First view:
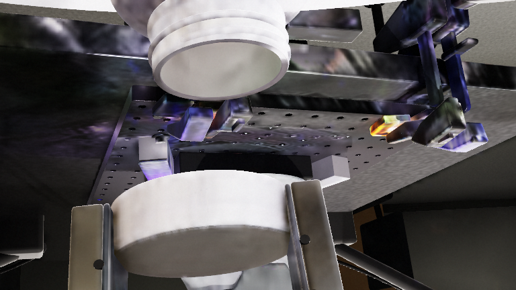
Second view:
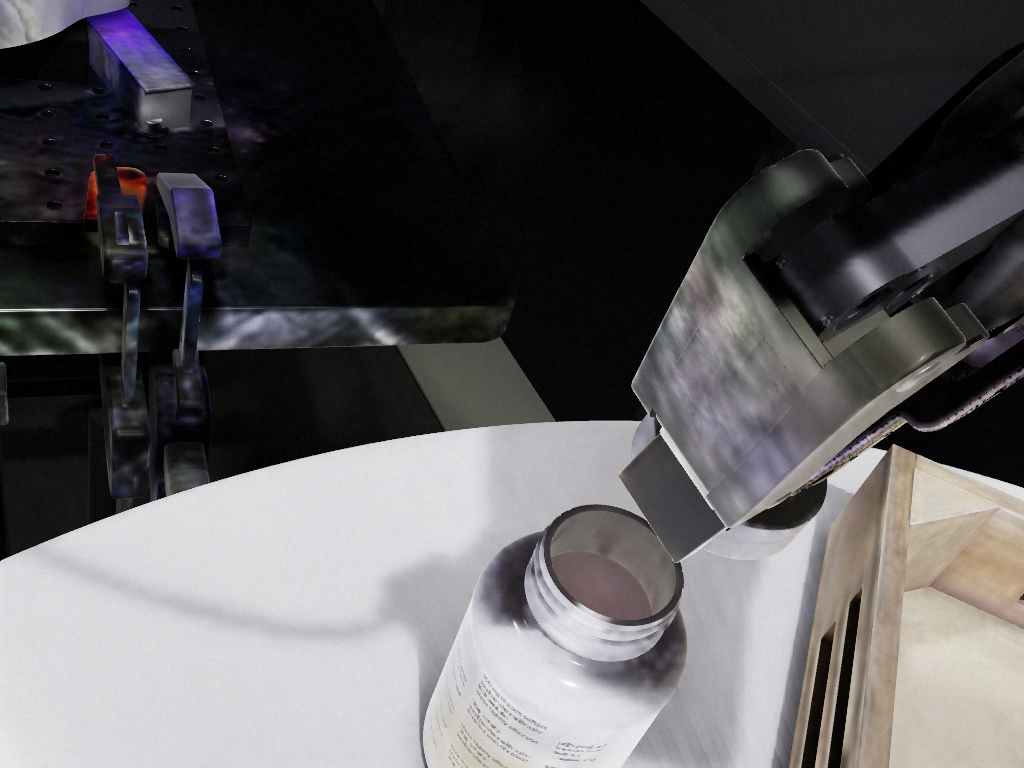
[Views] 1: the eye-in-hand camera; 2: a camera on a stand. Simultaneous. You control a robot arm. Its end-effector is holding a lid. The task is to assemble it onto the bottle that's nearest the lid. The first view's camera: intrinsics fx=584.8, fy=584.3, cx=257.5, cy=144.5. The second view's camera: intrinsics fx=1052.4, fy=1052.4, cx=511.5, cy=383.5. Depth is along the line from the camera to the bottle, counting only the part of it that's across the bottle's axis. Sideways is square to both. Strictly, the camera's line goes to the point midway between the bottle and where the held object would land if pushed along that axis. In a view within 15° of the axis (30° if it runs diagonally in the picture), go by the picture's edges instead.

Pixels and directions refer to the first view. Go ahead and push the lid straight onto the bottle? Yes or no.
No. Tilt the lid's back end 6 deg to the far side, pivoting on its leading end. Move the lid 7.5 mm right and 8.1 mm to the far side. Then guide it straight on.
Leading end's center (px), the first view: [202, 206]
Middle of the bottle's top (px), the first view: [221, 73]
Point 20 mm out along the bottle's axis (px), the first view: [229, 145]
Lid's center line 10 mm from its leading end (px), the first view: [206, 249]
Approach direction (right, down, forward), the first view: [-0.11, -0.94, 0.33]
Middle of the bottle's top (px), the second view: [614, 562]
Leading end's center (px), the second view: [717, 477]
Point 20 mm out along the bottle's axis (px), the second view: [642, 510]
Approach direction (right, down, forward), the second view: [-0.25, 0.70, 0.67]
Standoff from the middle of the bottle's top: 36.4 mm
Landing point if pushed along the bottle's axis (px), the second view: [658, 575]
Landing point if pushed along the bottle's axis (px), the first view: [190, 60]
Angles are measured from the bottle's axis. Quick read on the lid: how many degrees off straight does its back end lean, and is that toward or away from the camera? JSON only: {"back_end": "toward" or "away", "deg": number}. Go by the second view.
{"back_end": "toward", "deg": 3}
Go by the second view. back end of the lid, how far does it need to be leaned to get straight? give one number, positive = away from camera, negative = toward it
+3°
